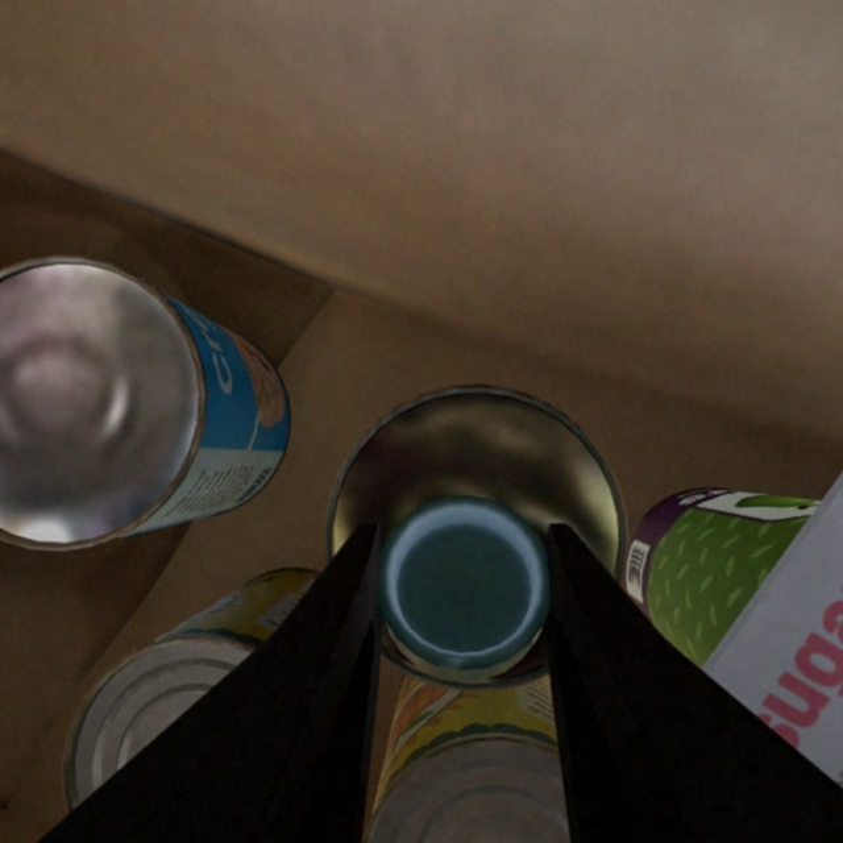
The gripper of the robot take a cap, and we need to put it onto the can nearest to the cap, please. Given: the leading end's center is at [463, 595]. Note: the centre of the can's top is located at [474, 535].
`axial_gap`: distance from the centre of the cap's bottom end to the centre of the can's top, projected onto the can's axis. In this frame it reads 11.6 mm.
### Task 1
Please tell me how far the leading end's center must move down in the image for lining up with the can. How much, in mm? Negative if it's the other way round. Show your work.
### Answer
Leading end at [463, 595], can at [474, 535]
Gap along the axis ≈ 11.6 mm
Pushed straight on, it lands at [462, 583]
Its miss has a component of 48.2 px down in the image
Scale that way ≈ 5.36 px/mm
Offset = 48.2 / 5.36 = 9.0 mm
Answer: -9.0
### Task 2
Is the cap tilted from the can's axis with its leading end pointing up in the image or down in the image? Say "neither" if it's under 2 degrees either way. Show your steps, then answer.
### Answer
Leading end at [463, 595]
10 mm back along its center line: [463, 579]
If it were straight, that would be at [464, 608]
The difference has a component of 27.8 px up in the image
At about 6.42 px/mm, that's 27.8 / 6.42 = 4.3 mm
Its rear end leans asin(4.3 / 10) = 25° that way, so its leading end points down in the image
Answer: Down
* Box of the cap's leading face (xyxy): [382, 518, 545, 681]
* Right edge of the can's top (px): [619, 535]
